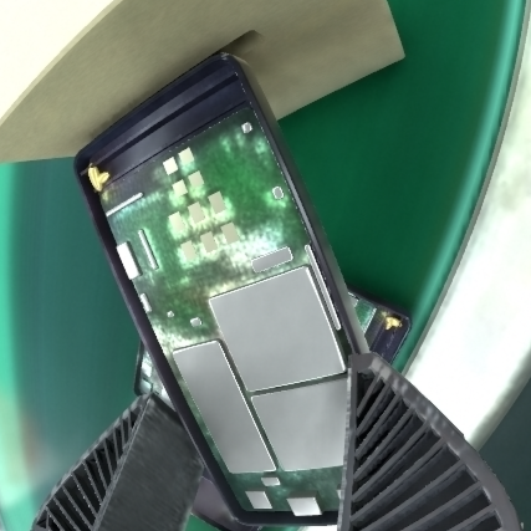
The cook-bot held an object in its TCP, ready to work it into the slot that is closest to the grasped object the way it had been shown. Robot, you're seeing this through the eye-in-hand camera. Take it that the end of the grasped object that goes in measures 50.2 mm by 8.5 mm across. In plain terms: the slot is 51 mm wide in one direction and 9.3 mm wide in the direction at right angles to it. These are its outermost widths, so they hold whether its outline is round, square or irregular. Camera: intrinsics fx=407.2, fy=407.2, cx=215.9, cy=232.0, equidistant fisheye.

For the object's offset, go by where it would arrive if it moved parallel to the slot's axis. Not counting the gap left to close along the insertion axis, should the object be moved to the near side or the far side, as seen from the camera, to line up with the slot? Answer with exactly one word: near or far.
far
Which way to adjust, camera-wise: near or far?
Far.
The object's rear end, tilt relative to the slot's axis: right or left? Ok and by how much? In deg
right, 1 deg
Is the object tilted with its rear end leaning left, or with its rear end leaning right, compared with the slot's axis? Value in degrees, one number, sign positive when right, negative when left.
1
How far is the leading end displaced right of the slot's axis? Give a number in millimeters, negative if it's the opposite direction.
-7
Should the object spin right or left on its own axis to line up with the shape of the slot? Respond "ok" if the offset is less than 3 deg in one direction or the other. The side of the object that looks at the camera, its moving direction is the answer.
ok
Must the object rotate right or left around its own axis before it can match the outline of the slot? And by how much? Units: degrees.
left, 2 deg
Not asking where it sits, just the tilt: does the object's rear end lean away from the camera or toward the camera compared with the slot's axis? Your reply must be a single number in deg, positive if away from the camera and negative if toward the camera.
0
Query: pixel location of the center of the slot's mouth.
(172,91)
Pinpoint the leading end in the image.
(147,107)
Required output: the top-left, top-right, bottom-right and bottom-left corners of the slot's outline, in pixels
(91,140), (251,28), (269,39), (115,139)
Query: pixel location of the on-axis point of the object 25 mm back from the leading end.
(189,209)
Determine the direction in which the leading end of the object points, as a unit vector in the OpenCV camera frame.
[-0.39, -0.92, 0.01]
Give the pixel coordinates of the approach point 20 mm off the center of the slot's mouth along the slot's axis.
(203,166)
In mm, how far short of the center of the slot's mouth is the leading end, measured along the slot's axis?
3 mm
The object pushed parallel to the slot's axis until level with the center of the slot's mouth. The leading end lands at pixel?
(142,96)
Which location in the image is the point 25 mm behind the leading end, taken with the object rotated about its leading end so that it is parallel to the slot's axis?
(188,209)
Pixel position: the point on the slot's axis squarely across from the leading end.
(176,102)
